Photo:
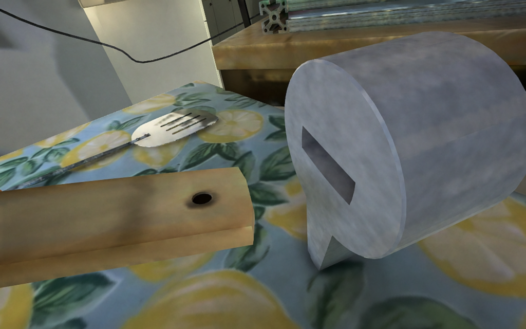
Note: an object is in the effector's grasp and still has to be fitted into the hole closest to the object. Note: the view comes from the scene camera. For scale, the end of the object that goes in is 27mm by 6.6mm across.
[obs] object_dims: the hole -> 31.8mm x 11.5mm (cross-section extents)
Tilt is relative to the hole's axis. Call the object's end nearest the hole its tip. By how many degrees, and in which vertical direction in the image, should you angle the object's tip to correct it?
12° up

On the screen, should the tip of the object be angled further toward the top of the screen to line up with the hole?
Yes

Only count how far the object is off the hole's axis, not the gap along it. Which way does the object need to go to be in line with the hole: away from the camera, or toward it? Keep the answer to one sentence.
It needs to go away from the camera.

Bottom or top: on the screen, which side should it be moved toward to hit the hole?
top

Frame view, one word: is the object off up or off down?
down
